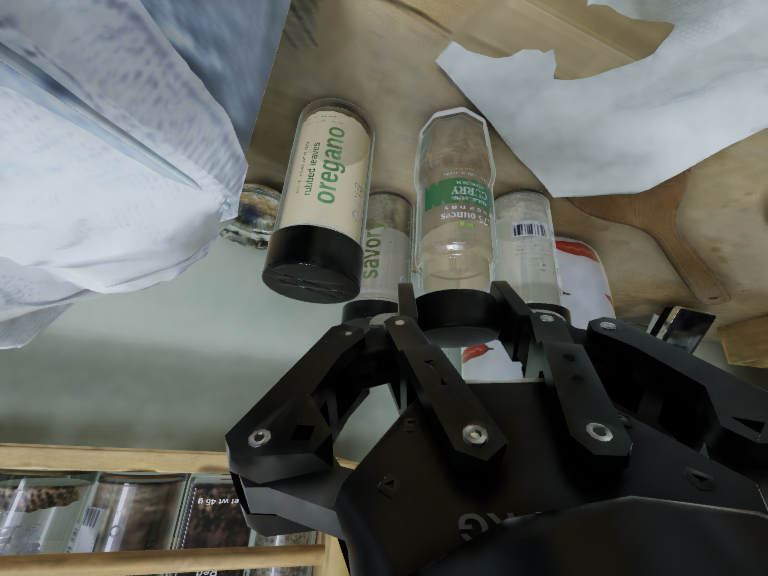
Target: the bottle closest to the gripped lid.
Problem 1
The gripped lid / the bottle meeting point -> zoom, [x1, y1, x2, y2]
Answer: [370, 210, 530, 370]
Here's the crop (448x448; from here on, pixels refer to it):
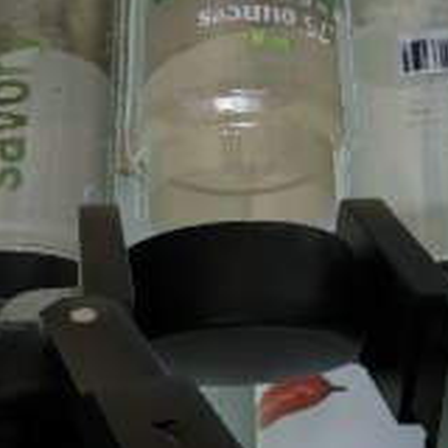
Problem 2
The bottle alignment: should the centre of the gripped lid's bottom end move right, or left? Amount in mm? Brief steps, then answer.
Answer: Leading end at (229, 265), bottle at (240, 215)
Gap along the axis ≈ 10.1 mm
Pushed straight on, it lands at (228, 211)
Its miss has a component of 11.6 px left
Scale that way ≈ 5.77 px/mm
Offset = 11.6 / 5.77 = 2.0 mm
Answer: right, 2.0 mm
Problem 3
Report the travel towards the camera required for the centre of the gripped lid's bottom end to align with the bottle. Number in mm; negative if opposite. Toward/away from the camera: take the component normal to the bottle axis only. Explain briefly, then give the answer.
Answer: Leading end at (229, 265), bottle at (240, 215)
Gap along the axis ≈ 10.1 mm
Pushed straight on, it lands at (228, 211)
Its miss has a component of 3.4 px closer to the camera
Scale that way ≈ 2.31 px/mm
Offset = 3.4 / 2.31 = 1.5 mm
Answer: -1.5
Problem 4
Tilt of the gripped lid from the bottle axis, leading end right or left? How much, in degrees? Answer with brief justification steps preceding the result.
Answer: Leading end at (229, 265)
10 mm back along its center line: (234, 321)
If it were straight, that would be at (230, 320)
The difference has a component of 4.0 px right
At about 6.07 px/mm, that's 4.0 / 6.07 = 0.7 mm
Its rear end leans asin(0.7 / 10) = 4° that way, so its leading end points left
Answer: left, 4°
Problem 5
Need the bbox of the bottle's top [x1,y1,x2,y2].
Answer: [135, 167, 350, 253]
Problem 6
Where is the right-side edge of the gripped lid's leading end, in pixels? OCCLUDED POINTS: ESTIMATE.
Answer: (352, 257)
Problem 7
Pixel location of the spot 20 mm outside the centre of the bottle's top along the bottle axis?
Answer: (242, 323)
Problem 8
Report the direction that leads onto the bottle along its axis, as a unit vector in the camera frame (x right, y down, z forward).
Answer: [0.07, -0.91, 0.40]
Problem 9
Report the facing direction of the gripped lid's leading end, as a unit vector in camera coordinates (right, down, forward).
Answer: [0.00, -0.92, 0.40]
